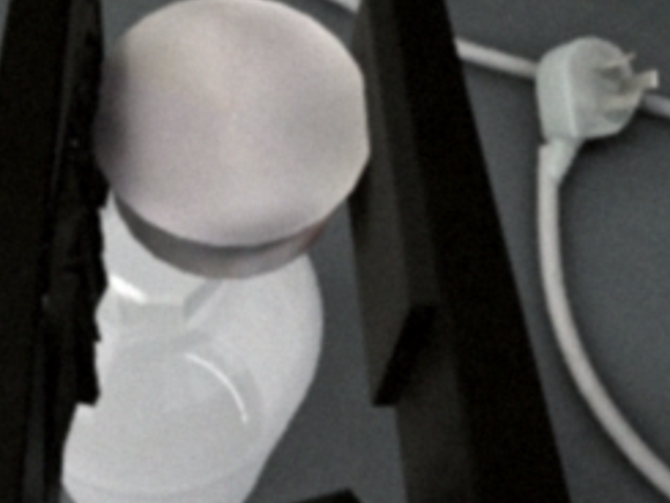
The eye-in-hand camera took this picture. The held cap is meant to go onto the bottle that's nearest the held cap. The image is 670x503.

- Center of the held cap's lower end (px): (227, 169)
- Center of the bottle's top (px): (151, 230)
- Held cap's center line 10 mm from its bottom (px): (230, 136)
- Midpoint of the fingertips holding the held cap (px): (227, 48)
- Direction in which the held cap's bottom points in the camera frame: [-0.11, 0.44, 0.89]
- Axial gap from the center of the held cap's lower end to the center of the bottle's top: 32.1 mm
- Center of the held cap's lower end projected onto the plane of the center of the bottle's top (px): (218, 249)
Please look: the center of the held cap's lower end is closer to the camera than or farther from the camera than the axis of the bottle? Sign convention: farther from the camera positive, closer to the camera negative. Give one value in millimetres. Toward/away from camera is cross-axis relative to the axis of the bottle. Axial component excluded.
-3.2
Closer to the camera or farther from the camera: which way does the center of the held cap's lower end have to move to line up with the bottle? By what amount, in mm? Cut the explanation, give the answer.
3.2 mm farther
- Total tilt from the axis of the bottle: 1 degree
